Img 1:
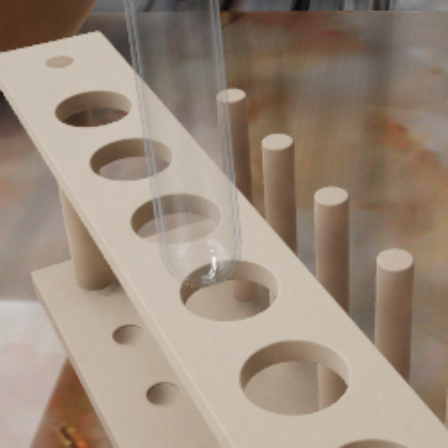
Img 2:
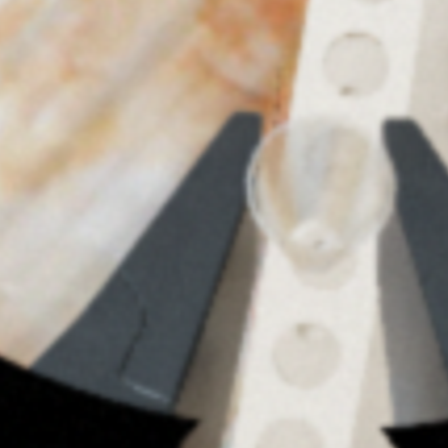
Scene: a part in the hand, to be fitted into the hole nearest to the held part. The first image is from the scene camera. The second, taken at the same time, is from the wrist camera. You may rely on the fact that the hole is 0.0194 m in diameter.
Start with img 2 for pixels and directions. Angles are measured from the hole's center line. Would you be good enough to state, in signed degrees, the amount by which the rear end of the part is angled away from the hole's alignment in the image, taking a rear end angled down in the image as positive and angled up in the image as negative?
-3°

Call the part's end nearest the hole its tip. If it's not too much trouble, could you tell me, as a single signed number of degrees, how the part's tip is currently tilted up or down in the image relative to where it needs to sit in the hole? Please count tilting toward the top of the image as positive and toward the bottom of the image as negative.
-3°

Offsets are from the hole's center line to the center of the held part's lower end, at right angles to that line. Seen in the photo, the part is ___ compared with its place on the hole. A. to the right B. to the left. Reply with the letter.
B

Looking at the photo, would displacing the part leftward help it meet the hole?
No

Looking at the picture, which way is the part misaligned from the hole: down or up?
Up

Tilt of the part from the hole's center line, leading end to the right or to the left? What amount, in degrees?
1° left

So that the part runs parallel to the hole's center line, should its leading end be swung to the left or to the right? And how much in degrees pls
1° right
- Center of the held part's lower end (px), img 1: [204, 280]
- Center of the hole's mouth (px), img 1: [230, 288]
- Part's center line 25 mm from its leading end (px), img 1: [191, 170]
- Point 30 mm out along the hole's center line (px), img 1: [219, 159]
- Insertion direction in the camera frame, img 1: [0.03, 0.82, 0.57]
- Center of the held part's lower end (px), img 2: [313, 246]
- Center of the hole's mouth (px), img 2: [325, 259]
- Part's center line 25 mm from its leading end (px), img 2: [313, 242]
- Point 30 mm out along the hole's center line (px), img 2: [326, 262]
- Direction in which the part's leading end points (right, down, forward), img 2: [0.05, 0.22, 0.97]
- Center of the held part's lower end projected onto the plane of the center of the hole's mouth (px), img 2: [313, 246]
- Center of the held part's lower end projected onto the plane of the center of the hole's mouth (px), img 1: [205, 286]

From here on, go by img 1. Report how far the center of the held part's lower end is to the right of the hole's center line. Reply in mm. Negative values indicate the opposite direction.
-4.8

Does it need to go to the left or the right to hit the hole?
right
